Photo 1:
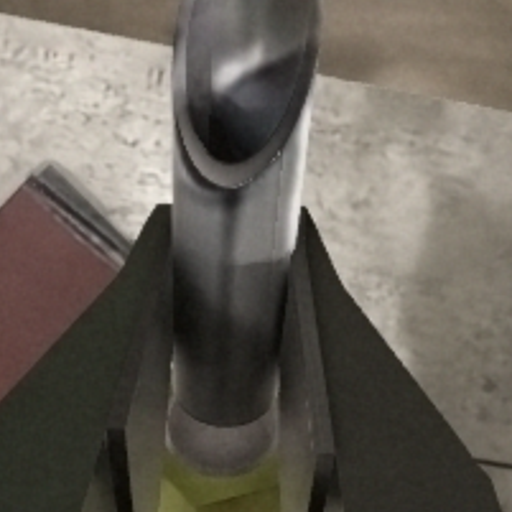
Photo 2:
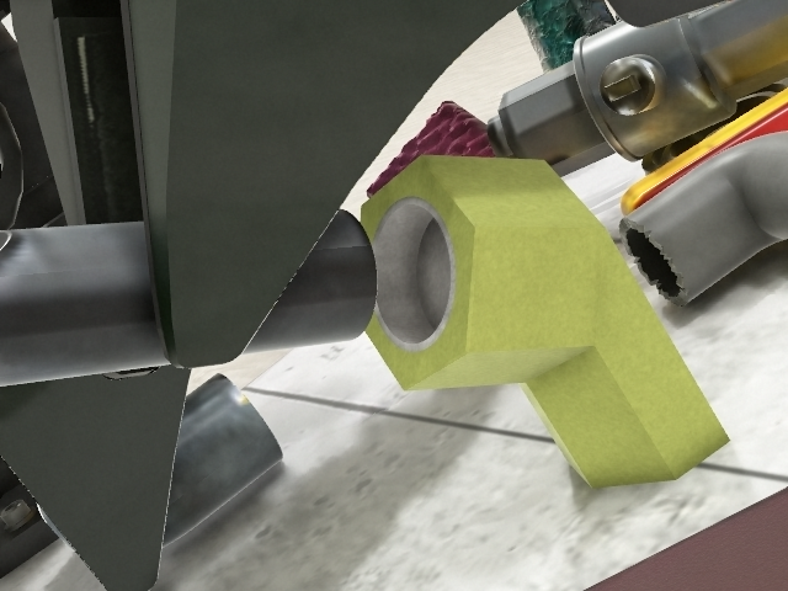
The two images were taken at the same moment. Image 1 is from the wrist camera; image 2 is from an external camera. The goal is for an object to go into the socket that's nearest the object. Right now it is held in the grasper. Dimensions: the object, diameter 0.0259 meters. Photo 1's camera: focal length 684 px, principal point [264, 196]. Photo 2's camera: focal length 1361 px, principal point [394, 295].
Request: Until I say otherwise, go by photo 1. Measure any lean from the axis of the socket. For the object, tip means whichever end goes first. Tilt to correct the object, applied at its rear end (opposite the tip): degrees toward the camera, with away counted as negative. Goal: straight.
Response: 4°
